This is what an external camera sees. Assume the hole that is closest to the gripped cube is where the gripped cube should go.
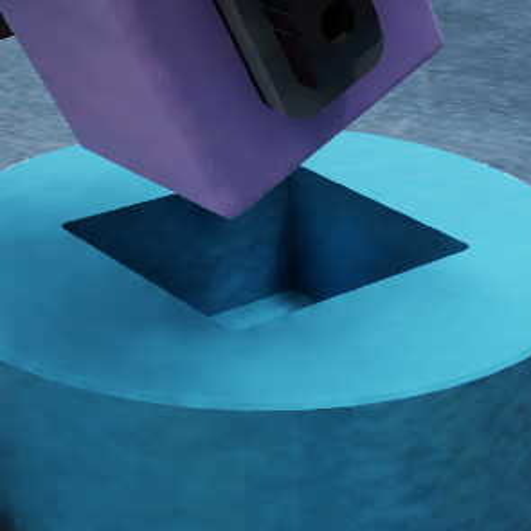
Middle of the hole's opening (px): [267, 236]
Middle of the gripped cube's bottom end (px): [261, 100]
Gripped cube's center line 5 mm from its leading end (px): [250, 78]
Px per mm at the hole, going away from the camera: 2.1
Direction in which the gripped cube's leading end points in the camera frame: [0.30, 0.69, 0.66]
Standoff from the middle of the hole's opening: 27.1 mm
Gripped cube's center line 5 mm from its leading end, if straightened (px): [261, 74]
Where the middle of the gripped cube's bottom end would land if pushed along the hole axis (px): [261, 237]
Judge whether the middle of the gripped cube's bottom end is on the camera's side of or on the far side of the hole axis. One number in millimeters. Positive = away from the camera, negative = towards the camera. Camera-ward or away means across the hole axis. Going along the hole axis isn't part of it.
-0.5
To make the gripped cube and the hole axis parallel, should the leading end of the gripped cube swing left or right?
Left
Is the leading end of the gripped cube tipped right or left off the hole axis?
Right
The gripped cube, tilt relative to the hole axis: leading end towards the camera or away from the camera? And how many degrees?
13° away
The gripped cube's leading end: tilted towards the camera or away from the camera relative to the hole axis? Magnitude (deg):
13° away
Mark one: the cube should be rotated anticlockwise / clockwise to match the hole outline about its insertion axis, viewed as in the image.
anticlockwise
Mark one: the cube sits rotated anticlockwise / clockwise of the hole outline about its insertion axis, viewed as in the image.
clockwise
